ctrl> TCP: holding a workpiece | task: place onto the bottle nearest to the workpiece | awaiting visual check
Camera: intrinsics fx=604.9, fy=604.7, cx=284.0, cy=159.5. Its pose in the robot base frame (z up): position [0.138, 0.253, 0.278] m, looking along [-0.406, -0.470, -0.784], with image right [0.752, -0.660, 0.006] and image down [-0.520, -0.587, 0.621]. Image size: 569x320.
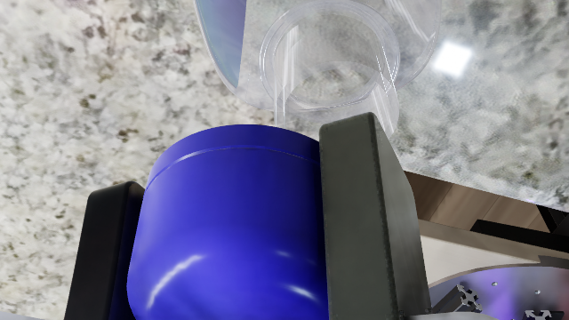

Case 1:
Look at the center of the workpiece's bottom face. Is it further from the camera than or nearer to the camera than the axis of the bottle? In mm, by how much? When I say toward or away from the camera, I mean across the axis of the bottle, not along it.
nearer, 10.7 mm

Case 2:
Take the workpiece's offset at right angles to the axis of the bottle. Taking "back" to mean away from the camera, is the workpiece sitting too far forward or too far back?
too far forward

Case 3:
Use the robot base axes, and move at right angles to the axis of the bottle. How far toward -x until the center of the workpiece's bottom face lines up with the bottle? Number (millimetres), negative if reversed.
-4.8

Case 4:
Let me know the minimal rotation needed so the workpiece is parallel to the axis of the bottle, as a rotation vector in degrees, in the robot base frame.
[-5, 7, 0]

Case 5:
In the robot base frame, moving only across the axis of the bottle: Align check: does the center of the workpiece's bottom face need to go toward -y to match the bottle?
yes

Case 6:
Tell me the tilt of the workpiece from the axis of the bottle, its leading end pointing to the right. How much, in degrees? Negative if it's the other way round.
+3

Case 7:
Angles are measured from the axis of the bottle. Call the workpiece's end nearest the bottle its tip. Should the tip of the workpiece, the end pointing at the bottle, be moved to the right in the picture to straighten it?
No

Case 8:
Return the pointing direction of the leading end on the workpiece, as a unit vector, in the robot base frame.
[0.12, 0.08, -0.99]

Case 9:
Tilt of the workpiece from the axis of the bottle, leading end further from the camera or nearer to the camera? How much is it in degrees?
nearer, 8 degrees

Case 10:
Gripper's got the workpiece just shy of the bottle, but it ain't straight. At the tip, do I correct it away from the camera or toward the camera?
Away

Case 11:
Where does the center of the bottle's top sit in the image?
[336, 116]

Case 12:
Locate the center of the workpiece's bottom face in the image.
[254, 199]

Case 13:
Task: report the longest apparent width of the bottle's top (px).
127 px

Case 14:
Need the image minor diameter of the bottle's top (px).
103 px

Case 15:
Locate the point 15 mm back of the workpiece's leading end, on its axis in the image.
[246, 290]

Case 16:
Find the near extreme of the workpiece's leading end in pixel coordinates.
[242, 122]

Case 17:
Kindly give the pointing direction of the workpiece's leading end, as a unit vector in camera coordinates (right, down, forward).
[0.03, -0.73, 0.69]

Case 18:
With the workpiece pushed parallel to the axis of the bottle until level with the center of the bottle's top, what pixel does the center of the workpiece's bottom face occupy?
[260, 73]

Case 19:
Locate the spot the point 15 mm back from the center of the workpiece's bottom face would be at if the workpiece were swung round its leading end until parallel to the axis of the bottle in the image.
[250, 280]

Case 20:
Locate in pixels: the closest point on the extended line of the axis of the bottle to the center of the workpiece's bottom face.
[353, 247]
